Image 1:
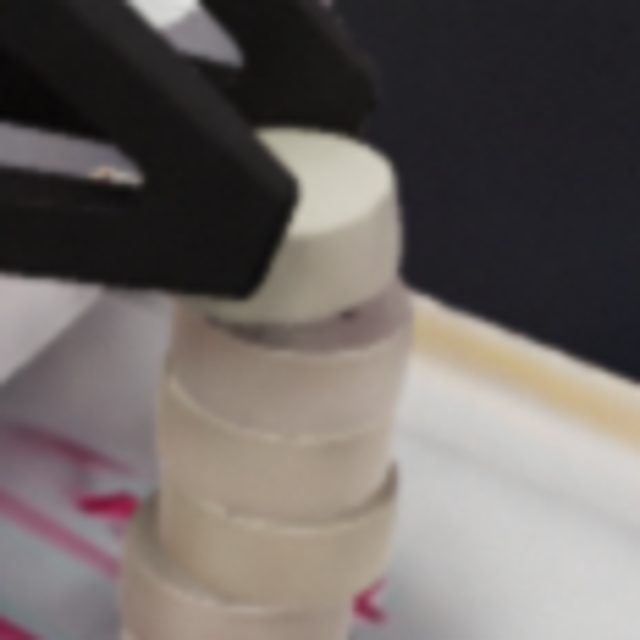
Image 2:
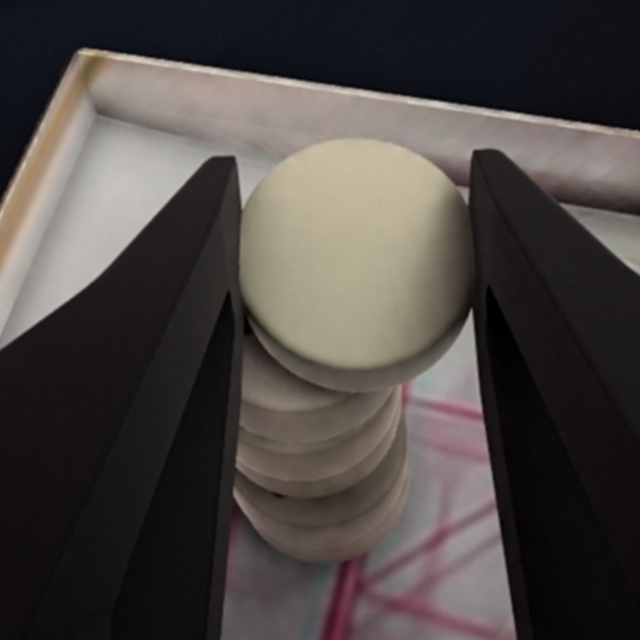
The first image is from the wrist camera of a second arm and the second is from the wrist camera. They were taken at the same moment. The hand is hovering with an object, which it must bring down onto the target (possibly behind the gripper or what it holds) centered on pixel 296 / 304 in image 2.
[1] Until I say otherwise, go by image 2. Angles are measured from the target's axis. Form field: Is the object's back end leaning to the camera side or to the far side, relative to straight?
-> The back end leans 10° to the camera side.

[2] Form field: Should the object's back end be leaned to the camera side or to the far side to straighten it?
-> The back end should be leaned 10° to the far side.

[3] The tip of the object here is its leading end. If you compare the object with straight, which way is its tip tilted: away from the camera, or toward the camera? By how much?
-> Away from the camera, 10 degrees

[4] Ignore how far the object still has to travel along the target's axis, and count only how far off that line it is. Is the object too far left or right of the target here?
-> right
